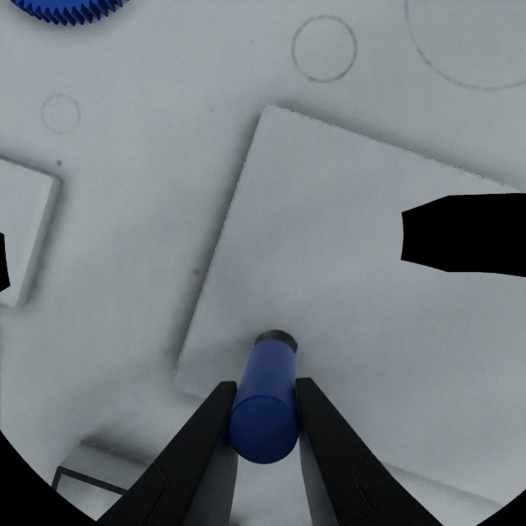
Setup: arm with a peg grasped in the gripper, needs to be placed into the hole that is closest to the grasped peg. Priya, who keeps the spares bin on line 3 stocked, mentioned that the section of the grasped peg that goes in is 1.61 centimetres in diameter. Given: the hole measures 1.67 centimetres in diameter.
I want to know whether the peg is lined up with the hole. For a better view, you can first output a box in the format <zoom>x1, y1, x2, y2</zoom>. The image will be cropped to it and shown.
<zoom>210, 310, 350, 450</zoom>
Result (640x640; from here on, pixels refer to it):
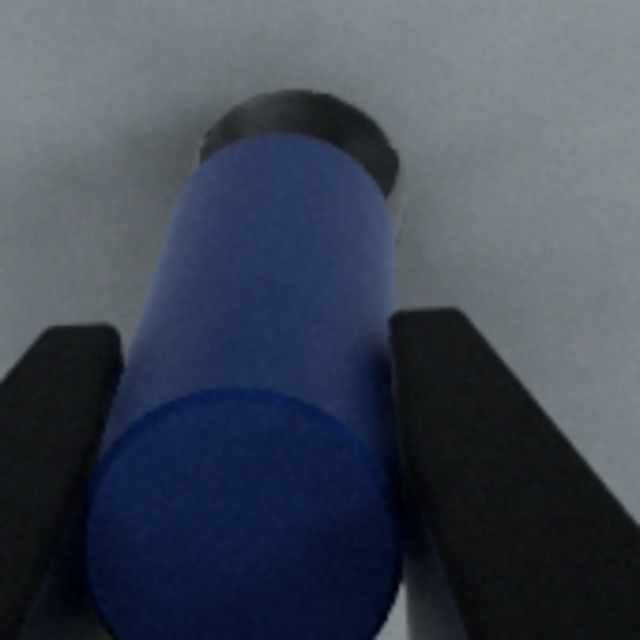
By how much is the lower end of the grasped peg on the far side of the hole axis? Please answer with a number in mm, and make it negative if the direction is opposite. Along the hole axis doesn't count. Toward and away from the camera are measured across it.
-0.4
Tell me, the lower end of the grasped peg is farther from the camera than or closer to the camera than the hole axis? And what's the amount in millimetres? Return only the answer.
closer, 0.4 mm
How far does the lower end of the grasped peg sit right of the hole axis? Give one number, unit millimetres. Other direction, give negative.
-0.9
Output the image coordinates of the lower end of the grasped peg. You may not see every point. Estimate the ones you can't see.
[281, 239]
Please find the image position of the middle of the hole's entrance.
[296, 197]
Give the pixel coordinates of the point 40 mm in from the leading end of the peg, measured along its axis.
[258, 465]
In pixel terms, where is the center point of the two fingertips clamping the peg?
[234, 392]
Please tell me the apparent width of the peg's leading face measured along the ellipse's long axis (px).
225 px
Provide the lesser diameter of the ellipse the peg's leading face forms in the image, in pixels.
215 px
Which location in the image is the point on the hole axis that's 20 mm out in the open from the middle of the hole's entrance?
[292, 279]
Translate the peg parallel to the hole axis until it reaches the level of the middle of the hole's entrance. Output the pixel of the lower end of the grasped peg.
[285, 191]
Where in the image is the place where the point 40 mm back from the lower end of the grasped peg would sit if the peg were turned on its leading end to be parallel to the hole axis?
[264, 464]
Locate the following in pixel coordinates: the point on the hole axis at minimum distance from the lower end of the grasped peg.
[293, 246]
